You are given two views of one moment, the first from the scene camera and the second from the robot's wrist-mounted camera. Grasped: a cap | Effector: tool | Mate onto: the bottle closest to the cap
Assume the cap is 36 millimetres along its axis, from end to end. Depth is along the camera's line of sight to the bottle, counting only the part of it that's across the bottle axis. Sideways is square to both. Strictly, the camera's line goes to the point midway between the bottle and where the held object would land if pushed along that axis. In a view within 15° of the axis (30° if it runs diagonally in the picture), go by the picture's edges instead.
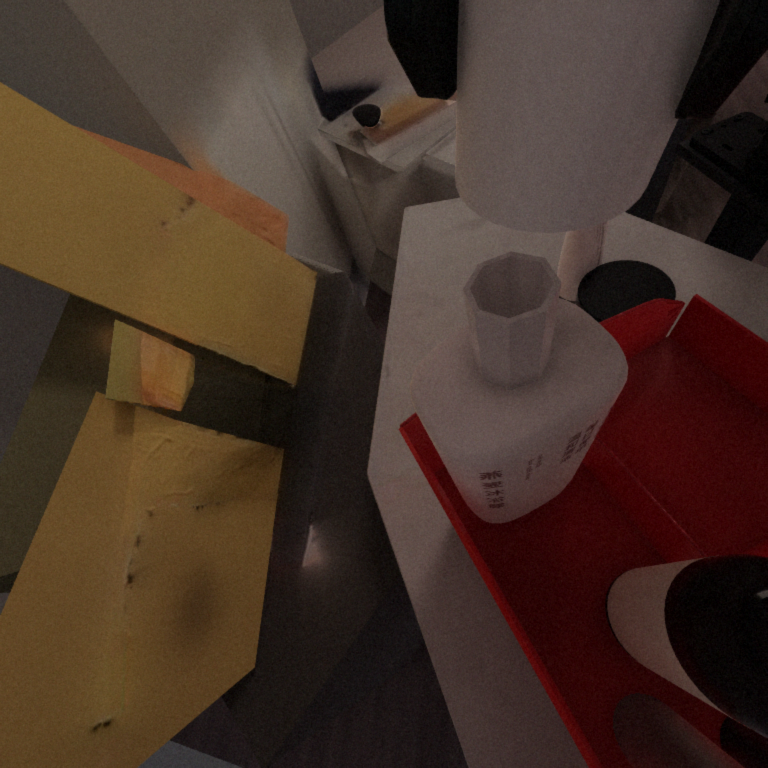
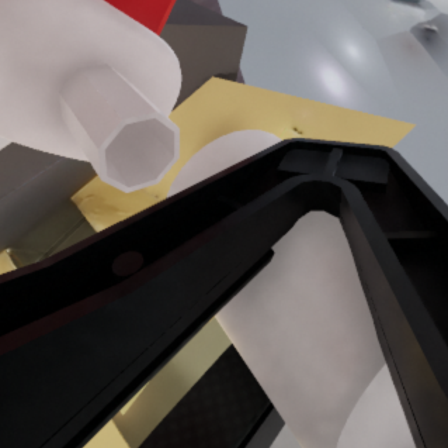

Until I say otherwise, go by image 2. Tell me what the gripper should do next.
Swing the cap's tail end 7 deg away from the camera, pivoting on its leading end. Shift the cap 6.9 mm left and 4.0 mm away from the camera. Then push it straight on.
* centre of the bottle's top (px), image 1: [509, 286]
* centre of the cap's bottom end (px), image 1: [546, 170]
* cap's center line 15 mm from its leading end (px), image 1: [576, 37]
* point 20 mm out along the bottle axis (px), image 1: [509, 210]
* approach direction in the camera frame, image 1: [0.29, 0.46, 0.84]
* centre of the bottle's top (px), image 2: [142, 153]
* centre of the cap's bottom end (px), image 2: [234, 202]
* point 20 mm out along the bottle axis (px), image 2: [184, 204]
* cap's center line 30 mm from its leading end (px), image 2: [375, 342]
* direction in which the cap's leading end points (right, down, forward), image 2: [-0.46, -0.37, 0.81]
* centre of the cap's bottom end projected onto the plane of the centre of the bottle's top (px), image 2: [155, 122]
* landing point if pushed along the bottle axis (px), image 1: [535, 306]
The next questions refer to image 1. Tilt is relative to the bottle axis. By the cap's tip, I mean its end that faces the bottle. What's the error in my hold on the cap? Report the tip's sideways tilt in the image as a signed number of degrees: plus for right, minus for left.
-7°
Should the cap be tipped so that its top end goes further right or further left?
left
